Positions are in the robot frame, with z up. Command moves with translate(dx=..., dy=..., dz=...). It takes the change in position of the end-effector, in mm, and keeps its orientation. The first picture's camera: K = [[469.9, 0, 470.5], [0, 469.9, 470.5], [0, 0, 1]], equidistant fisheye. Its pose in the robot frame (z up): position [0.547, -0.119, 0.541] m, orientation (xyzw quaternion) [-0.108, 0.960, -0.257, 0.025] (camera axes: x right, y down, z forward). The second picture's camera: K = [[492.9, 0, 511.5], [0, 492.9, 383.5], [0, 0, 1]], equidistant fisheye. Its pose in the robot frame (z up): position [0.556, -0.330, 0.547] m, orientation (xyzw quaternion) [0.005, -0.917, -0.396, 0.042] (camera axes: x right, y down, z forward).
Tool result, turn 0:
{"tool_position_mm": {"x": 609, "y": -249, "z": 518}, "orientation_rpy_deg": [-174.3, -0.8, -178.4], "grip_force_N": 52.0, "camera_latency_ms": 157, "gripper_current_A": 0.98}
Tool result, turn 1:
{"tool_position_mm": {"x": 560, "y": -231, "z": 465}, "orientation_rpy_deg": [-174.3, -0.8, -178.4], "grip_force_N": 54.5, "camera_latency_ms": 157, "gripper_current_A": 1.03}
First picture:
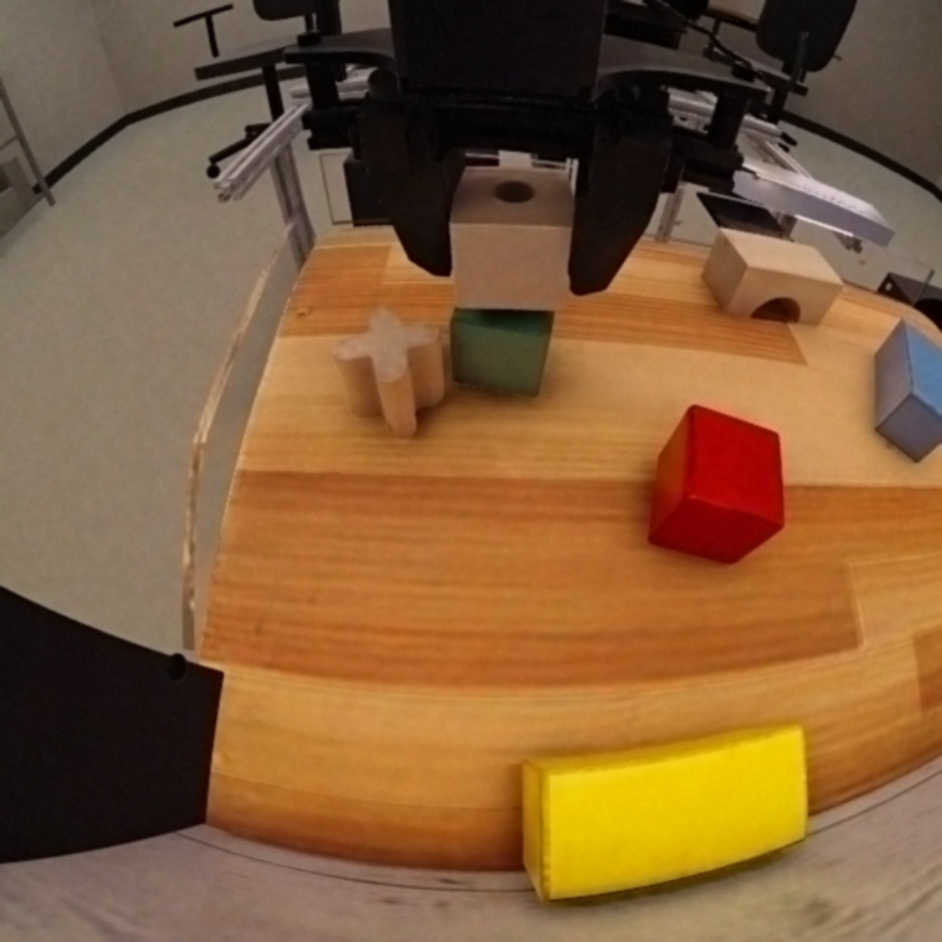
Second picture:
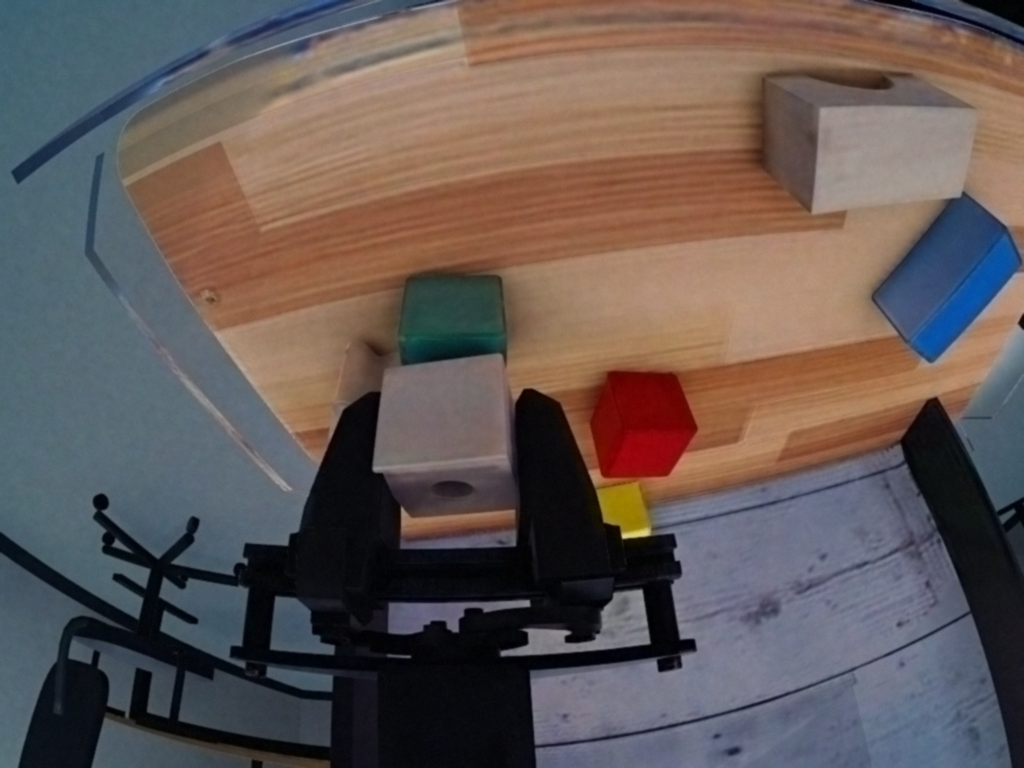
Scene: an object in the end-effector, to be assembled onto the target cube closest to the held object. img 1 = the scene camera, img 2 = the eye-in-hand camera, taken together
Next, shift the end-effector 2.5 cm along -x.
translate(dx=-25, dy=0, dz=0)

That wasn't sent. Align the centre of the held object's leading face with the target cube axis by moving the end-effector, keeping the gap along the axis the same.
translate(dx=0, dy=1, dz=0)
